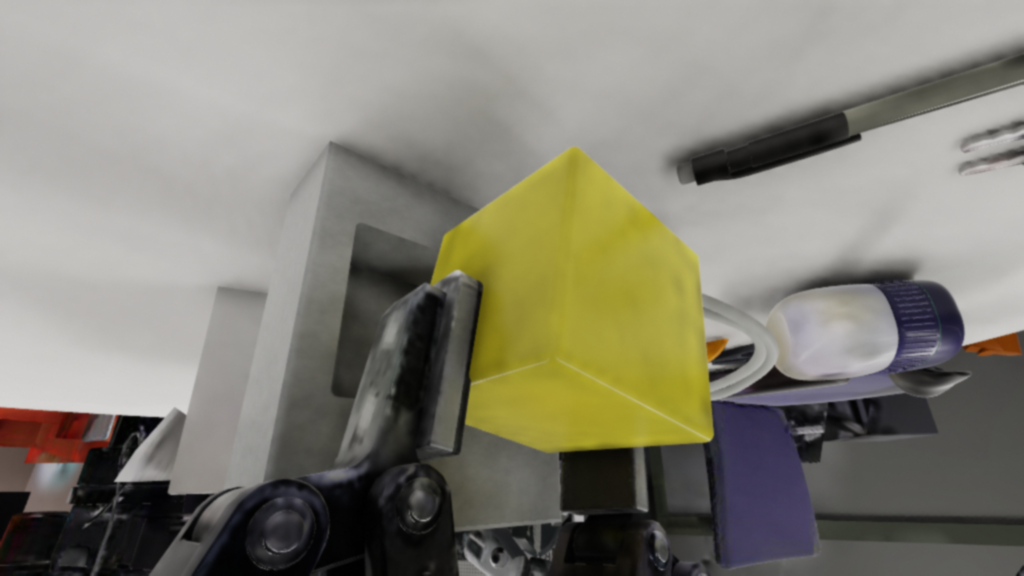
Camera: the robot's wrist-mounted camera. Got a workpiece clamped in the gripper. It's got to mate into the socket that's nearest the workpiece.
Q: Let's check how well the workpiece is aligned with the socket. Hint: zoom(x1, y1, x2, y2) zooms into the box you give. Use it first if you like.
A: zoom(180, 46, 710, 576)
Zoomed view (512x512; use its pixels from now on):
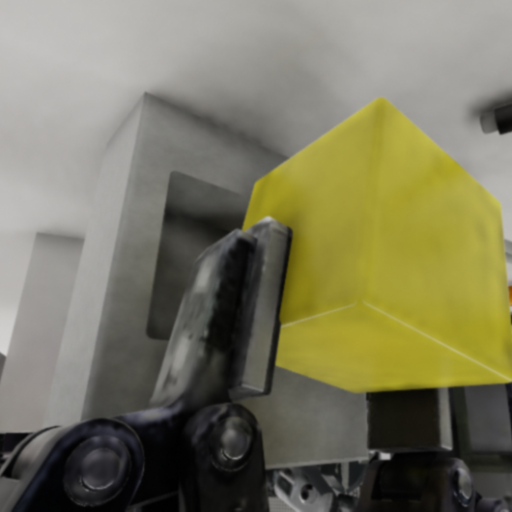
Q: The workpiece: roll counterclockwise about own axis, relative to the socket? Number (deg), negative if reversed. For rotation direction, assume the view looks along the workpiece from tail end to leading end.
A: -12
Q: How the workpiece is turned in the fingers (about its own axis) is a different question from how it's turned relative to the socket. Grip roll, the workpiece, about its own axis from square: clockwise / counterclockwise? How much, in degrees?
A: Clockwise, 1 degree
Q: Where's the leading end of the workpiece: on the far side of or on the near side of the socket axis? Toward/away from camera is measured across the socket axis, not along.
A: Far side
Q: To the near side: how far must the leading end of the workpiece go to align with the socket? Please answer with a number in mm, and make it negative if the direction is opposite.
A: 5.9
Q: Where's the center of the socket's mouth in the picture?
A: (238, 266)
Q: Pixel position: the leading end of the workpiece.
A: (304, 287)
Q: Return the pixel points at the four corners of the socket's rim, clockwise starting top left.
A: (170, 168), (302, 216), (300, 355), (144, 338)
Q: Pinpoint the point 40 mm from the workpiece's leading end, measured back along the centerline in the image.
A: (414, 250)
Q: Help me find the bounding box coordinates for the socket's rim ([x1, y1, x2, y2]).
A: [144, 168, 302, 355]
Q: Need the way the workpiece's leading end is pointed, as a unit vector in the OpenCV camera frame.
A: [-0.66, 0.30, 0.69]
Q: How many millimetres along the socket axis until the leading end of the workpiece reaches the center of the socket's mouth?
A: 18.7 mm
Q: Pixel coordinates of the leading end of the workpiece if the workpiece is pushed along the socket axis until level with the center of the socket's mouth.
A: (267, 300)
